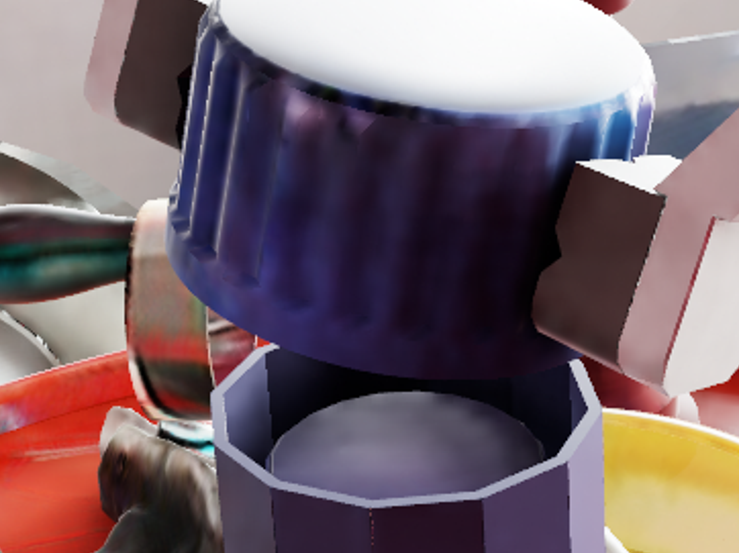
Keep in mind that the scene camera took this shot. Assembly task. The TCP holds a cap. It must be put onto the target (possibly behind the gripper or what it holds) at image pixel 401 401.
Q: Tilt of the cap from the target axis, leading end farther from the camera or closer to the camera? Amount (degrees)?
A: farther, 2°
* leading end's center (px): [392, 258]
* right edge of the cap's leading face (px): [622, 285]
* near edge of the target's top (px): [407, 508]
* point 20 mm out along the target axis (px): [390, 234]
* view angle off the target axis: 61°
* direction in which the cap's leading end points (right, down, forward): [-0.09, 0.91, 0.41]
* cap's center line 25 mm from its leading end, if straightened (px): [378, 35]
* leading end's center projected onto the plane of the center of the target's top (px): [401, 401]
